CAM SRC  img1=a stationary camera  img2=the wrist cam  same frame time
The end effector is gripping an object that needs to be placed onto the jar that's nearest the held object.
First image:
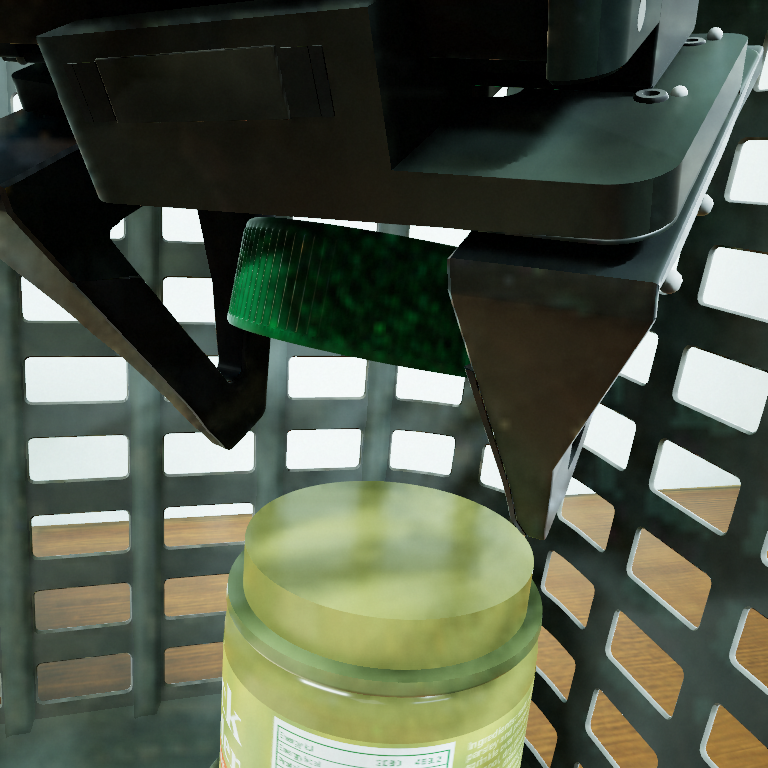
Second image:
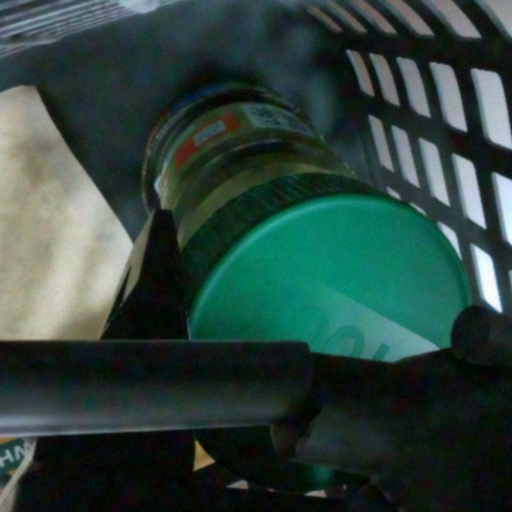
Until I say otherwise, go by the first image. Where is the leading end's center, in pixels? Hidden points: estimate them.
(395, 350)

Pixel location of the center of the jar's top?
(389, 536)

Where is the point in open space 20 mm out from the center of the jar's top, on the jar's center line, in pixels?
(397, 446)

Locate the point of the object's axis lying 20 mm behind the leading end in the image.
(414, 250)

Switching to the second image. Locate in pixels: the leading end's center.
(306, 314)

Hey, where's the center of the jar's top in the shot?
(282, 260)

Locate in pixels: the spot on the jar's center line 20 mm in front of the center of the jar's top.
(296, 293)

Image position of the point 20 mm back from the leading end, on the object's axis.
(338, 350)

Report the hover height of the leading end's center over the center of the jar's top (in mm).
39 mm

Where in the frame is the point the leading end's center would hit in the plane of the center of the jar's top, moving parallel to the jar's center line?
(276, 245)

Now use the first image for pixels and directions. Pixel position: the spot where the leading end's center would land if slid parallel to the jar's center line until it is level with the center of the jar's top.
(382, 525)

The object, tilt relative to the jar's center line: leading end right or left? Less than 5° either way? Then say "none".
left

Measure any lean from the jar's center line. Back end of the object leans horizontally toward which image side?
Right

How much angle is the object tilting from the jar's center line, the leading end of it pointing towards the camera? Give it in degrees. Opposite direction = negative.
+9

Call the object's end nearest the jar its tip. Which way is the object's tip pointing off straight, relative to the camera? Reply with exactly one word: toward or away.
toward

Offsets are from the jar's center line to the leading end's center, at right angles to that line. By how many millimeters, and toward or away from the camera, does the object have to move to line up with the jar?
5 mm toward the camera.
